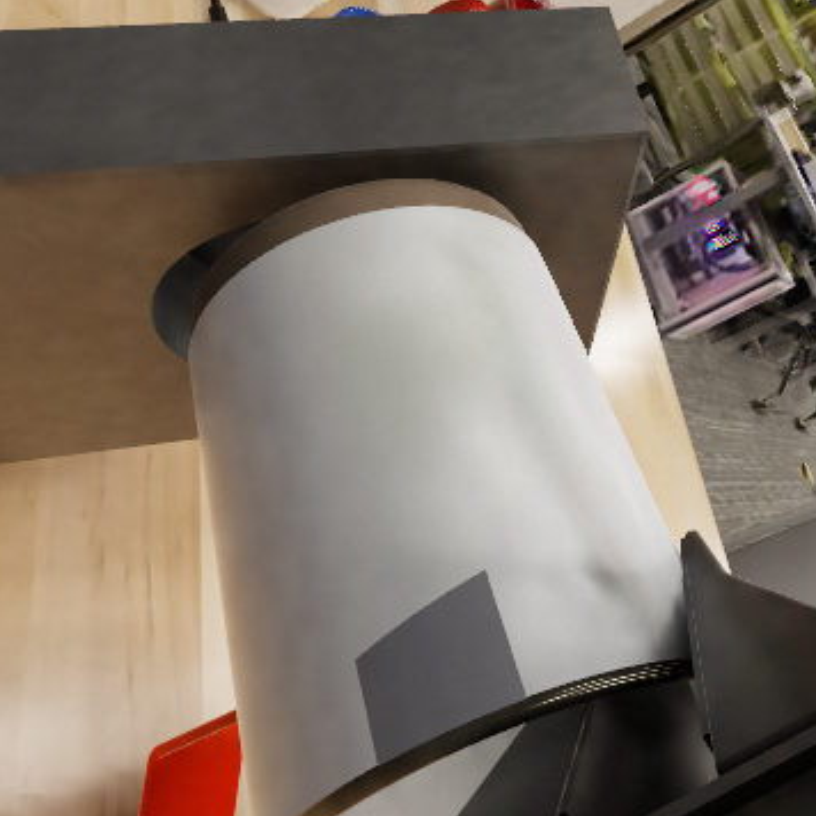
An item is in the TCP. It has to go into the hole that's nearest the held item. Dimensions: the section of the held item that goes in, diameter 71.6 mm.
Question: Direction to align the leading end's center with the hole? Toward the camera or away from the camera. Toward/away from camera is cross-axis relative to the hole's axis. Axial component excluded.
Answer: Away
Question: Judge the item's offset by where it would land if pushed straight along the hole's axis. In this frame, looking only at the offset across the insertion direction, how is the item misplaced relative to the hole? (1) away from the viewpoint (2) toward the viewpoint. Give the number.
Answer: 2
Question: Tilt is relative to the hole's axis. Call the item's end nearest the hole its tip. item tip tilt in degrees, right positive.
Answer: -9
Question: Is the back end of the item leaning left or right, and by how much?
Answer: Right, 9°
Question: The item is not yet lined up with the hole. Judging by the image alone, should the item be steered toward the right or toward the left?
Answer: Toward the left
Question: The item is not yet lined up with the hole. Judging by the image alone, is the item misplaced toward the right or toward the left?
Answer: Toward the right
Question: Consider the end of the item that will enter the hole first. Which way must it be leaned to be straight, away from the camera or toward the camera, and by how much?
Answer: Toward the camera, 5°
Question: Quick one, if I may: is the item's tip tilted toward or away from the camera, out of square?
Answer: Away
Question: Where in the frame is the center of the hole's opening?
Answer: (325, 308)
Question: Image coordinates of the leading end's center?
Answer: (366, 290)
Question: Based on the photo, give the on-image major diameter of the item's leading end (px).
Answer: 340 px
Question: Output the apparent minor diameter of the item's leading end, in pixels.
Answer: 198 px
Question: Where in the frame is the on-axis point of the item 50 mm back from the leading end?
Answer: (432, 507)
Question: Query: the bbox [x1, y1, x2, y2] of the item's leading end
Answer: [191, 173, 521, 387]
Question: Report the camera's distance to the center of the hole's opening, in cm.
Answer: 23.1 cm
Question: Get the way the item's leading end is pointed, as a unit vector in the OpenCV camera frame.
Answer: [-0.36, -0.72, 0.60]
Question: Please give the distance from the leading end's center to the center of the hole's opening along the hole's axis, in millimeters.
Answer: 9.0 mm
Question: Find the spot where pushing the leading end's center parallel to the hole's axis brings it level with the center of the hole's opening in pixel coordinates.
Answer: (363, 254)
